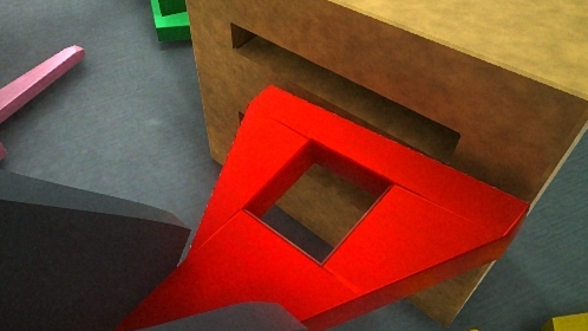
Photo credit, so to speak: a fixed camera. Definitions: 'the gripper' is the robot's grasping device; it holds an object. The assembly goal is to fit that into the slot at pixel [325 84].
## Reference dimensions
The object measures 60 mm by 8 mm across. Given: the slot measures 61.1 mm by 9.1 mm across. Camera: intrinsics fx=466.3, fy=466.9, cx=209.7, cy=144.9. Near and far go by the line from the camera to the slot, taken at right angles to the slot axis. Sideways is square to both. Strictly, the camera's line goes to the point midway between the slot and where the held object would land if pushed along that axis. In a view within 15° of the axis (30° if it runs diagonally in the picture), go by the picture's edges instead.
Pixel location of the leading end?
[376, 144]
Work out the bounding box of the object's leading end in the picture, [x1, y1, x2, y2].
[270, 83, 532, 227]
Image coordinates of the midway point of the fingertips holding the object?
[210, 311]
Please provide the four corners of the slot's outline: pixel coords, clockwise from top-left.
[230, 21], [461, 134], [448, 165], [232, 50]
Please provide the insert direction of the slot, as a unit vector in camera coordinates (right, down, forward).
[0.72, -0.56, 0.40]
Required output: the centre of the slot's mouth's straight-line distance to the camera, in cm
11.1 cm
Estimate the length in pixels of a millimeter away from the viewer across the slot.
2.9
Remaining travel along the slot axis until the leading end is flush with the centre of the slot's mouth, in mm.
3.4 mm
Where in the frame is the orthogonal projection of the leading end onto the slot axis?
[316, 92]
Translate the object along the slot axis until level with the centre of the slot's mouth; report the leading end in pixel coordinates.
[385, 135]
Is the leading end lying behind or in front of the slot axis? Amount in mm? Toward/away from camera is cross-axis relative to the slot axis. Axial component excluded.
2.7 mm in front
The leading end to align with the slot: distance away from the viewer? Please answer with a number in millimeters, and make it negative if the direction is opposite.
2.7
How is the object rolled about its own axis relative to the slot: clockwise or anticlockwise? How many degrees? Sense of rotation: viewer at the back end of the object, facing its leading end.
6° anticlockwise
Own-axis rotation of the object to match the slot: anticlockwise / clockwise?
clockwise
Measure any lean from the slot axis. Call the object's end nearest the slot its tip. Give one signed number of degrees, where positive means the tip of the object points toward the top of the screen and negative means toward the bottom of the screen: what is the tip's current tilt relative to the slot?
3
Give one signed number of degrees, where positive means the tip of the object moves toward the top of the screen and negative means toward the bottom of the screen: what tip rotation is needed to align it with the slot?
-3
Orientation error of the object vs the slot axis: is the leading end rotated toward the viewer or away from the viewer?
toward
